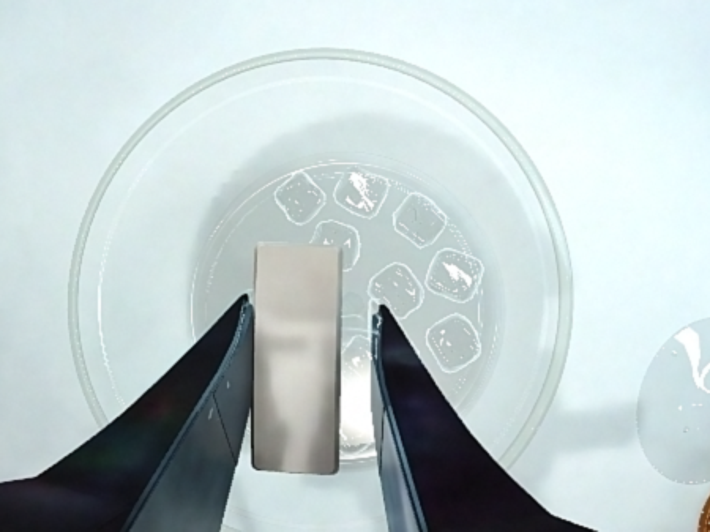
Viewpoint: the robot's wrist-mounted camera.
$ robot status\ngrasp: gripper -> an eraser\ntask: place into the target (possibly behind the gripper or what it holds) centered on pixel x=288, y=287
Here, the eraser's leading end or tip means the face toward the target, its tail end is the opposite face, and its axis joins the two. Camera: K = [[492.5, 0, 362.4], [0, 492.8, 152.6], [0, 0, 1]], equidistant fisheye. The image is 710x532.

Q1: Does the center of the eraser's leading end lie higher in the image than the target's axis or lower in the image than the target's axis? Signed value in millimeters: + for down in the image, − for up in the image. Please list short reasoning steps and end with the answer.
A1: Leading end at [299, 356], target at [288, 287]
Gap along the axis ≈ 16.6 mm
Pushed straight in, it lands at [315, 355]
Its miss has a component of 67.3 px down in the image
Scale that way ≈ 3.71 px/mm
Offset = 67.3 / 3.71 = 18.1 mm
Final answer: 18.1
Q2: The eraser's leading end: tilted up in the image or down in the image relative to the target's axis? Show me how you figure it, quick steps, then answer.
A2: Leading end at [299, 356]
10 mm back along its center line: [294, 362]
If it were straight, that would be at [288, 357]
The difference has a component of 5.3 px down in the image
At about 4.65 px/mm, that's 5.3 / 4.65 = 1.1 mm
Its tail end leans asin(1.1 / 10) = 6° that way, so its leading end points up in the image
Final answer: Up
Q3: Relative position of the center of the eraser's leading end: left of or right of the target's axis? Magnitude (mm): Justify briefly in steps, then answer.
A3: Leading end at [299, 356], target at [288, 287]
Gap along the axis ≈ 16.6 mm
Pushed straight in, it lands at [315, 355]
Its miss has a component of 27.8 px right
Scale that way ≈ 3.66 px/mm
Offset = 27.8 / 3.66 = 7.6 mm
Final answer: 7.6 mm right
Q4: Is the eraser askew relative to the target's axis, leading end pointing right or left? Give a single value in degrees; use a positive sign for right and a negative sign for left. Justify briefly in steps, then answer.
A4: Leading end at [299, 356]
10 mm back along its center line: [294, 362]
If it were straight, that would be at [288, 357]
The difference has a component of 6.7 px right
At about 4.62 px/mm, that's 6.7 / 4.62 = 1.5 mm
Its tail end leans asin(1.5 / 10) = 9° that way, so its leading end points left
Final answer: -9
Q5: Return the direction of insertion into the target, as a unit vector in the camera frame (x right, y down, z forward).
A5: [0.12, 0.38, 0.92]
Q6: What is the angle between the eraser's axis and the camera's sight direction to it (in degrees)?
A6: 10
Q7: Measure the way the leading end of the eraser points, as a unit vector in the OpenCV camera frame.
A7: [-0.02, 0.27, 0.96]
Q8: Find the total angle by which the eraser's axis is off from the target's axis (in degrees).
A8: 11
